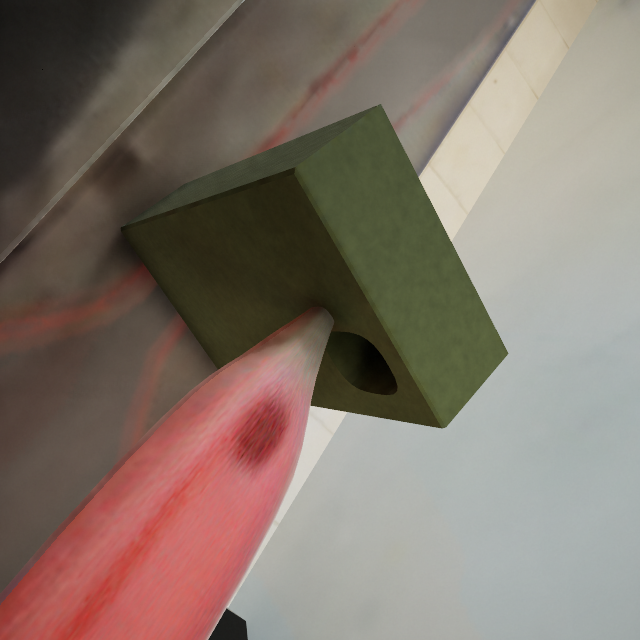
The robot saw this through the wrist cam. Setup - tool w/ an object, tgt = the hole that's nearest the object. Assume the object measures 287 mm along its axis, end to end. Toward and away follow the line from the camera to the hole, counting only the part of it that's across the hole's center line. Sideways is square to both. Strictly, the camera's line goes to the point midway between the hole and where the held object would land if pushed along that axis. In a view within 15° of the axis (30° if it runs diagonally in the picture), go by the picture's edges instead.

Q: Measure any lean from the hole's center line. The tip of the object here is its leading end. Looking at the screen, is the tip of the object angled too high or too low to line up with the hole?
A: Too high
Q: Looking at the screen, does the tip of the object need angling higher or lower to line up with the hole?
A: Lower
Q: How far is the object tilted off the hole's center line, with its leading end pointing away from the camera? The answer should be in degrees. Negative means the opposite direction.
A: 6
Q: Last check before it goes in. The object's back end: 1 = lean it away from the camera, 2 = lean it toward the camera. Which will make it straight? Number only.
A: 1
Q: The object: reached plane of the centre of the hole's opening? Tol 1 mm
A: yes
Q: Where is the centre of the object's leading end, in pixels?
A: (321,315)
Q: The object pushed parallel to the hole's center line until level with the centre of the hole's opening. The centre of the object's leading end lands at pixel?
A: (323,314)
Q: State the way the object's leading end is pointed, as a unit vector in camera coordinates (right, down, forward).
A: [0.51, -0.66, 0.55]
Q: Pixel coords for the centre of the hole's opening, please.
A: (359,363)
